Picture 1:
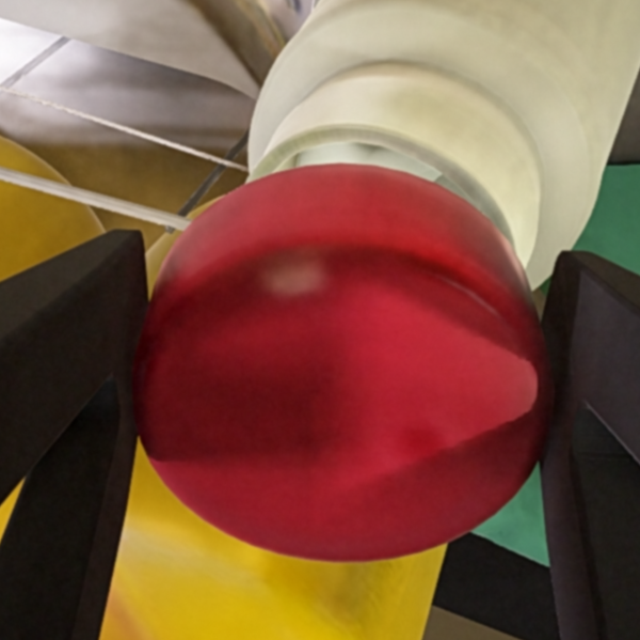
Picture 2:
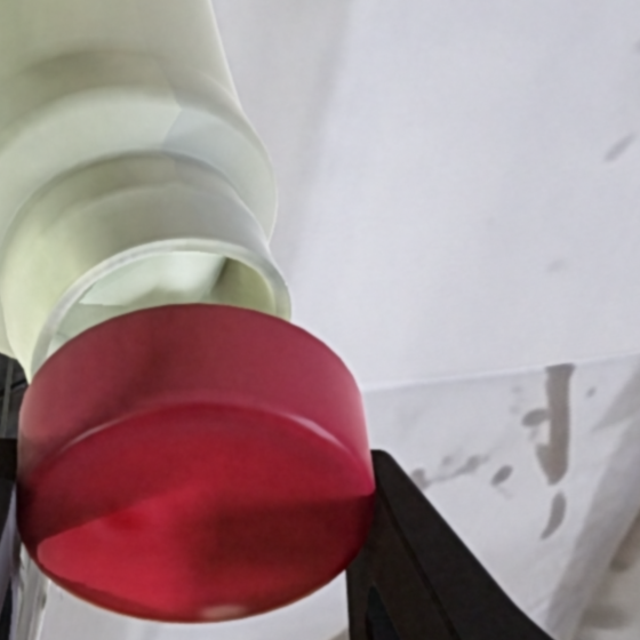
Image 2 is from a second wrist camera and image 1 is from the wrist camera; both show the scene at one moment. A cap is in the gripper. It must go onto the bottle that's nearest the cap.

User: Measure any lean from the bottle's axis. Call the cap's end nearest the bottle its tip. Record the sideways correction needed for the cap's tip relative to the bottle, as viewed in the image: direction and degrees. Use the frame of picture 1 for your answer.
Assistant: Right, 14°

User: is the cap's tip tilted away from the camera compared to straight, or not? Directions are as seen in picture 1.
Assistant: yes

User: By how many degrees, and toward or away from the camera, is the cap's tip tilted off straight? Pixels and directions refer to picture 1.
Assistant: 8 degrees, away from the camera.

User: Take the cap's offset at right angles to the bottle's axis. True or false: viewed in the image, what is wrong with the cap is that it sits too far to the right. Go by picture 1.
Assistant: True

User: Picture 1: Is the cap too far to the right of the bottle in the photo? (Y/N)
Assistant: Y

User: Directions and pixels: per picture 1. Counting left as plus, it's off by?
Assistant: -0.9 mm
